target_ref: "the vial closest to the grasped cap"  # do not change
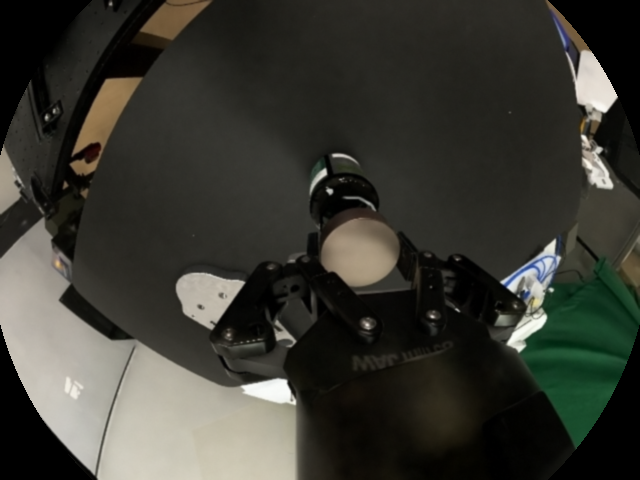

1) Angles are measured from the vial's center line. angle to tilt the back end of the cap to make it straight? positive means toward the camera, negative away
-5°
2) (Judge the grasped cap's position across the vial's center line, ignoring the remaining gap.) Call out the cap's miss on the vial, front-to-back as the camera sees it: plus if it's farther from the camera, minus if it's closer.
+3.4 mm
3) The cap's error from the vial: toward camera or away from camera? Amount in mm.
Away from camera, 3.4 mm.
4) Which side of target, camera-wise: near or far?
Far.
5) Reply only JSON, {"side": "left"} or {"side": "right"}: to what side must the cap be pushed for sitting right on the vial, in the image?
{"side": "left"}
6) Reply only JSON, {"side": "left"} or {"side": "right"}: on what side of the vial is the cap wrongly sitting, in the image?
{"side": "right"}
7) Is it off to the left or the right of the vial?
right
